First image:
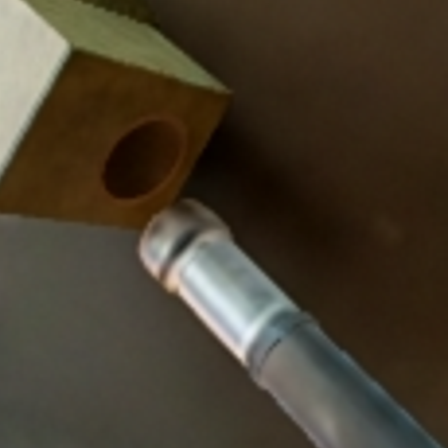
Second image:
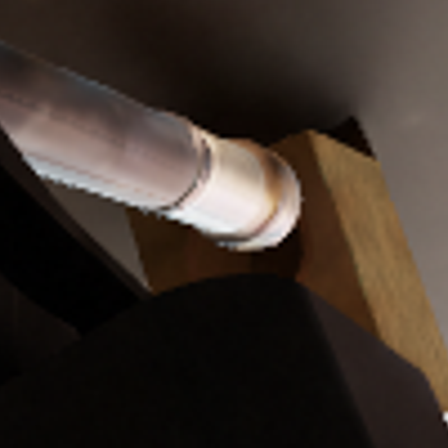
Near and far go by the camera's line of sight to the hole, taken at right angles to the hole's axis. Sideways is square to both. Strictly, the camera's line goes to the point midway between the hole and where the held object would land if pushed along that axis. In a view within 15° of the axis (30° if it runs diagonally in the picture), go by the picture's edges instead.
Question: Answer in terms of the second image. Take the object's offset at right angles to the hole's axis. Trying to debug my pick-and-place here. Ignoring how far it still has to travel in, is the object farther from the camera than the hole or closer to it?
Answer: Closer

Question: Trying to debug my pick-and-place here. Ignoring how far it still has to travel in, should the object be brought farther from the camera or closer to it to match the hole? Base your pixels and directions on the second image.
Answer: Farther

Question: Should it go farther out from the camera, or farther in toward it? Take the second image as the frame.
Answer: Farther out from the camera, 3.4 mm.

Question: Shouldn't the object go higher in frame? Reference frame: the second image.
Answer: No
